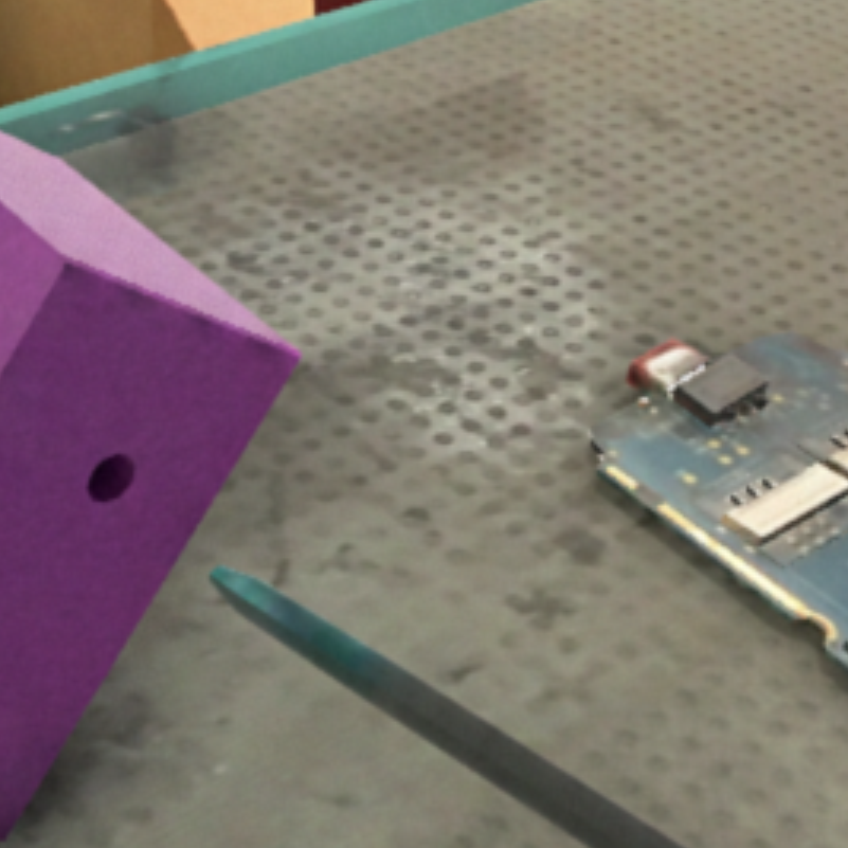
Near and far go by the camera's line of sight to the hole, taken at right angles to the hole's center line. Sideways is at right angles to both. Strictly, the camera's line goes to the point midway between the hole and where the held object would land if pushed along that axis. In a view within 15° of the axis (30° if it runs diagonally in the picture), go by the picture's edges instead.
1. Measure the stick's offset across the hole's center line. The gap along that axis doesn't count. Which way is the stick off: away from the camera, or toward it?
away
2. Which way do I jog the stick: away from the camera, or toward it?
toward
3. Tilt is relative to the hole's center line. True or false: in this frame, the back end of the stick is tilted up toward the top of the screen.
True
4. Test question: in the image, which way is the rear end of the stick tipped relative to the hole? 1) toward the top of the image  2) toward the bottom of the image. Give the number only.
1
